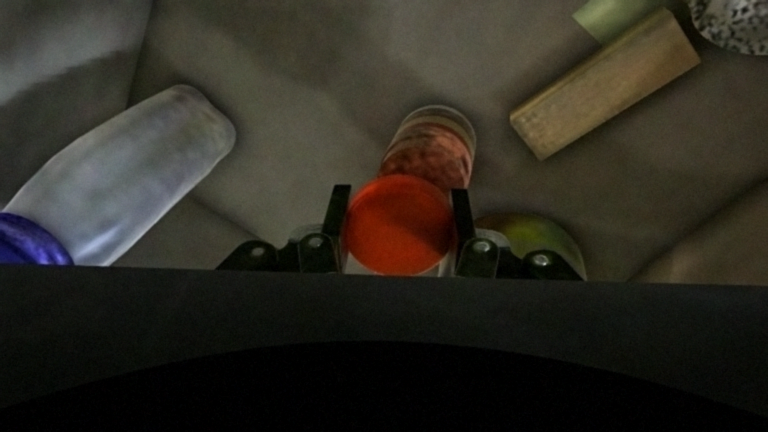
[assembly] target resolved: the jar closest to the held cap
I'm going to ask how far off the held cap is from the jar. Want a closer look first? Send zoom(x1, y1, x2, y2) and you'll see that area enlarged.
zoom(310, 140, 500, 330)
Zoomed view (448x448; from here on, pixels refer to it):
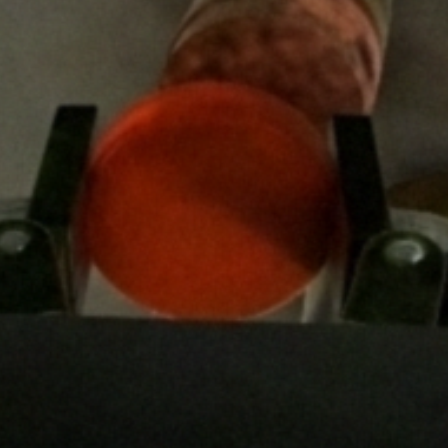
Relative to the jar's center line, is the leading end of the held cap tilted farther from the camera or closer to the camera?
farther
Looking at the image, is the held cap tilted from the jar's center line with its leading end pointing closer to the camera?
no
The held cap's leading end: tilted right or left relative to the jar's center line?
left
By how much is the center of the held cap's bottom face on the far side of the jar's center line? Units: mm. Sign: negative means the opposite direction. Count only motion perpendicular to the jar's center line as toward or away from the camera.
2
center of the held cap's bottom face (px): x=211, y=192
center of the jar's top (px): x=258, y=110
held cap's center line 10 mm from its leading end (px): x=209, y=225
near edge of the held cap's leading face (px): x=242, y=83
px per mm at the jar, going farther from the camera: 4.5
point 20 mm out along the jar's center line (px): x=242, y=167
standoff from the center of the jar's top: 27 mm
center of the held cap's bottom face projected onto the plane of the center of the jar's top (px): x=236, y=113
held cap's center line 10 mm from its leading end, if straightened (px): x=200, y=225
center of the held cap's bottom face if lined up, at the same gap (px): x=235, y=189
